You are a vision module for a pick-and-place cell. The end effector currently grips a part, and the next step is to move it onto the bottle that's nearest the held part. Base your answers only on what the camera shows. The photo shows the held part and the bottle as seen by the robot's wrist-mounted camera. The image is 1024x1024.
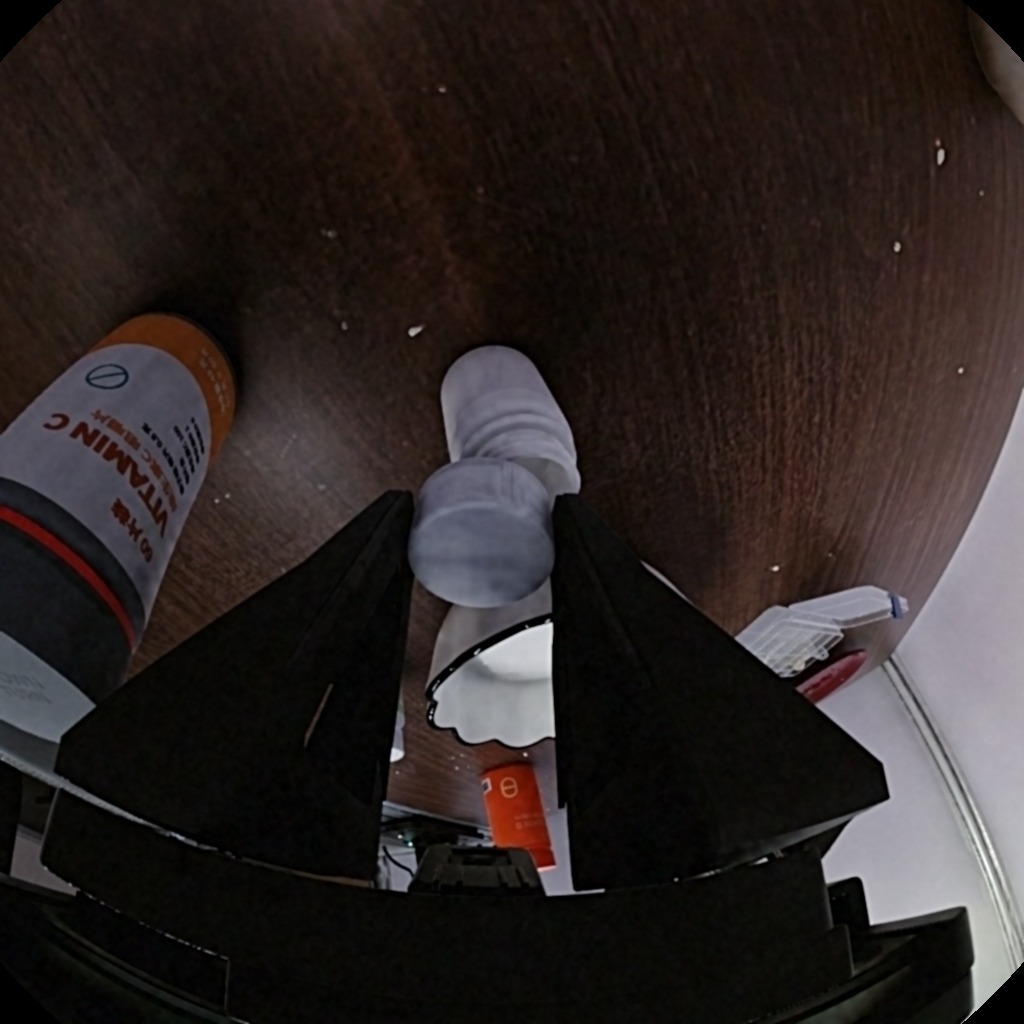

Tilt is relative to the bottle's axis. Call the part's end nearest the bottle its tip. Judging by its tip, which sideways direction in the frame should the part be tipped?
Left
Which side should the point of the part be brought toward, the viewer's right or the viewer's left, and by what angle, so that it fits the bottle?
The viewer's left, 9°
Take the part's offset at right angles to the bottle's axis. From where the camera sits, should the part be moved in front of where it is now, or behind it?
behind
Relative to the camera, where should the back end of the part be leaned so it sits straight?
Away from the camera
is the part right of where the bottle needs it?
no
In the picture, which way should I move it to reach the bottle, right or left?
right
